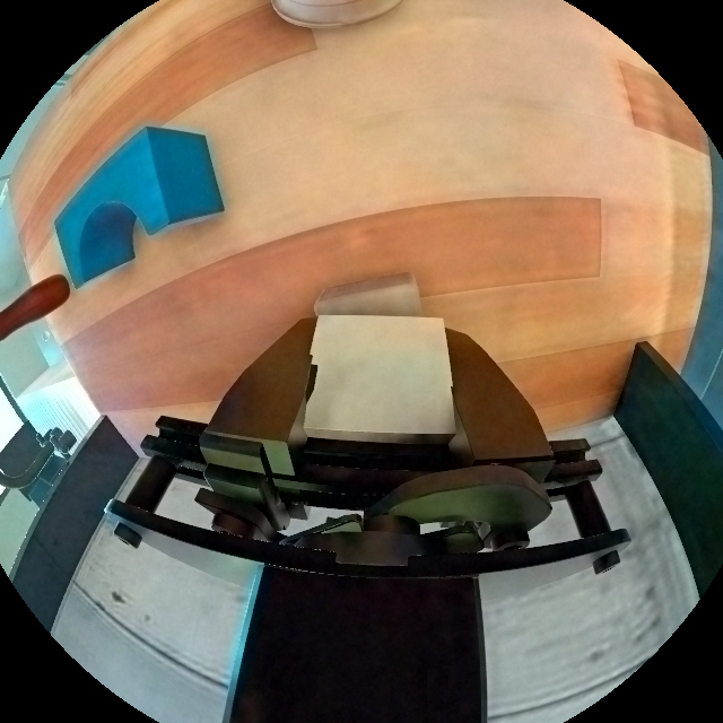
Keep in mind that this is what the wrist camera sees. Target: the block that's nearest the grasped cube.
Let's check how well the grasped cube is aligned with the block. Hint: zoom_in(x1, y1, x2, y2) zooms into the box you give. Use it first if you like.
zoom_in(220, 240, 520, 540)
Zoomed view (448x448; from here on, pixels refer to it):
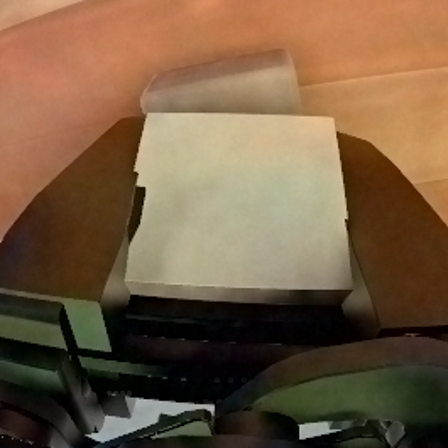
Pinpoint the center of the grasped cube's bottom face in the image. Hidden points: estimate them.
x=239, y=169
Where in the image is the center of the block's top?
x=230, y=148
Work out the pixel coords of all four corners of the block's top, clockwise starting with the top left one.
x=135, y=95, x=295, y=64, x=315, y=197, x=177, y=217
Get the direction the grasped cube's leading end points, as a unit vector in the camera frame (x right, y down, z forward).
[0.07, -0.81, 0.58]
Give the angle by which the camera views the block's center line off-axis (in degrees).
28
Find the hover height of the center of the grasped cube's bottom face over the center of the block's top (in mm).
7.3
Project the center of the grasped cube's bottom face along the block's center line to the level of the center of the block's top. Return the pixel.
x=240, y=150
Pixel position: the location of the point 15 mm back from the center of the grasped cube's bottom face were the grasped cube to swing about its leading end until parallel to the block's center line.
x=236, y=219
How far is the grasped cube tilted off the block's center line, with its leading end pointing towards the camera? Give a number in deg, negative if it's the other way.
21
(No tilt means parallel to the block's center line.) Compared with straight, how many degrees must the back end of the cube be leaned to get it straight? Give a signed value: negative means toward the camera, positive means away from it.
-21°
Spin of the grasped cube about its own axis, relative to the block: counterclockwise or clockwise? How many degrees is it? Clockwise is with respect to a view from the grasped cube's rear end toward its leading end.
13 degrees clockwise
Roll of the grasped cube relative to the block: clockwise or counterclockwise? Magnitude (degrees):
13 degrees clockwise
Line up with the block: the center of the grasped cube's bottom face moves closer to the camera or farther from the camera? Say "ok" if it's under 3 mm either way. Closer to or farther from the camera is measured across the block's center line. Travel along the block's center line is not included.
ok
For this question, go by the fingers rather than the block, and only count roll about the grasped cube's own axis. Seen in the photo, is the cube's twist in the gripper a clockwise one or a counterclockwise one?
It's a counterclockwise twist.
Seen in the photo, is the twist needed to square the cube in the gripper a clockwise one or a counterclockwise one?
It's a clockwise twist.
